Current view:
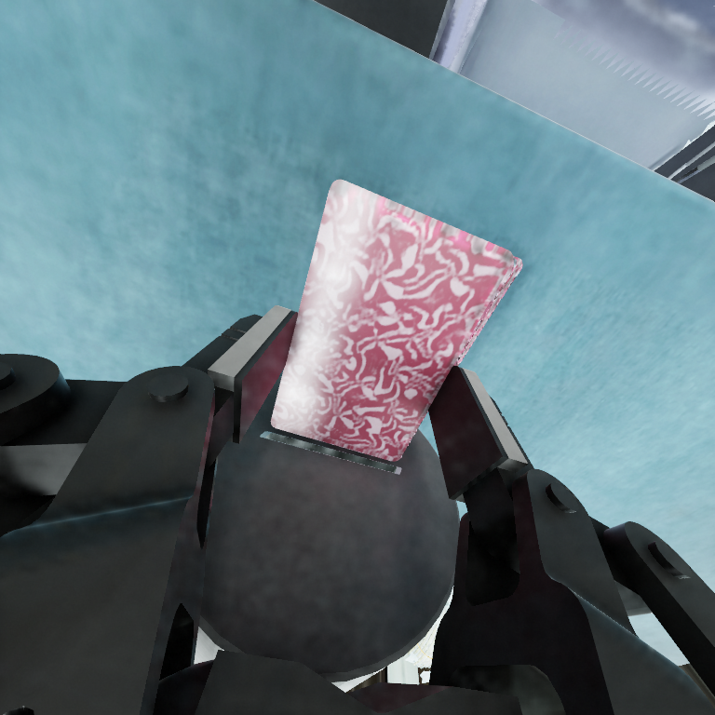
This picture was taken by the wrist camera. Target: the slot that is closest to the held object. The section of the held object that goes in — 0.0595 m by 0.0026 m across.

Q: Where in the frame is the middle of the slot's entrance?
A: (334, 453)
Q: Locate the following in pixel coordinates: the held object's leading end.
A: (336, 445)
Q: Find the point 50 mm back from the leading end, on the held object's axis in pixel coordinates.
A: (380, 343)
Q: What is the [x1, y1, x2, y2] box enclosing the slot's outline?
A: [265, 431, 397, 473]
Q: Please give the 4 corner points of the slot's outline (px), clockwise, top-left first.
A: (268, 431), (396, 466), (397, 473), (265, 438)
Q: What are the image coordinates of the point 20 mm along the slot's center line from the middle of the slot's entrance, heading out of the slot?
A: (347, 421)
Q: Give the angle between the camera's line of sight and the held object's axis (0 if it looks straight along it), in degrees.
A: 47°
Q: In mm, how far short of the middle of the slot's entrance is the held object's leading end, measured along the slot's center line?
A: 5 mm
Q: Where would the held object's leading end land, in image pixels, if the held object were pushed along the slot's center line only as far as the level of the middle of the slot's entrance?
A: (333, 453)
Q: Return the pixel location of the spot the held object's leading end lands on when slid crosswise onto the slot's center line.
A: (337, 445)
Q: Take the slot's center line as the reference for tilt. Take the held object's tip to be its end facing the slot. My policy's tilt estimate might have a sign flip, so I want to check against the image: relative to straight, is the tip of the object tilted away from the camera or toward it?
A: The tip is tilted toward the camera.
